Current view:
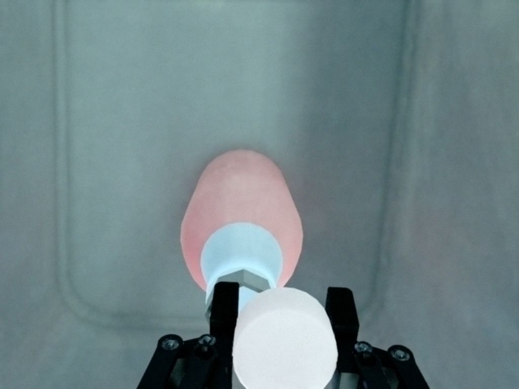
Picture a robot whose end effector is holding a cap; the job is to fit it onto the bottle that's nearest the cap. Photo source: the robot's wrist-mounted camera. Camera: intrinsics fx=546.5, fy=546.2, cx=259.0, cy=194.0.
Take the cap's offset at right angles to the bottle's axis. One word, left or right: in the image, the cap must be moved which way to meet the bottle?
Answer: left
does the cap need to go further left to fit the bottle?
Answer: yes
